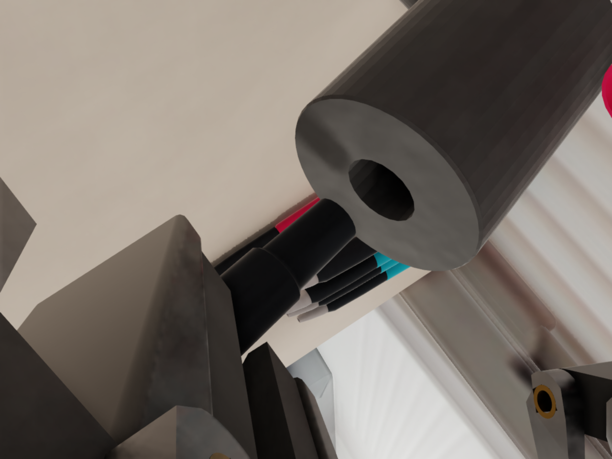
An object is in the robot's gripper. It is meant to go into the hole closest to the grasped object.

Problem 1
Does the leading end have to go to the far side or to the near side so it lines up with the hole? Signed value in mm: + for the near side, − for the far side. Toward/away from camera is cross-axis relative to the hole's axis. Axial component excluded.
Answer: 2

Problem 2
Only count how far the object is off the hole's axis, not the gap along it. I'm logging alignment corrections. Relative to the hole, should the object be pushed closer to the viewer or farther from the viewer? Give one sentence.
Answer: It should be pushed closer to the viewer.

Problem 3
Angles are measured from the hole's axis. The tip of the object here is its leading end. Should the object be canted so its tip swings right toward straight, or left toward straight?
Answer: Left

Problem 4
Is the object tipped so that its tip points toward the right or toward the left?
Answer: Its tip points toward the right.

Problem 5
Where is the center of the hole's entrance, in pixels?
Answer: (380, 190)

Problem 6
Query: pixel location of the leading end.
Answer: (336, 218)

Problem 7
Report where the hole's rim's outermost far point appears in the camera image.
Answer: (366, 205)

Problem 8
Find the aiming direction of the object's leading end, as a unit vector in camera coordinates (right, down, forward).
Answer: [0.68, -0.60, 0.43]

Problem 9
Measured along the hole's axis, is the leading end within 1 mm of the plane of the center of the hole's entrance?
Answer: No

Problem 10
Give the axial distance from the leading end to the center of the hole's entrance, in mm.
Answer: 8 mm

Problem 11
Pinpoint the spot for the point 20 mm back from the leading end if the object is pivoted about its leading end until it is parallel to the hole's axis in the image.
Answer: (253, 308)

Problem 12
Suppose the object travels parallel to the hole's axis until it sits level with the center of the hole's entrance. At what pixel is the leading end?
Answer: (366, 186)
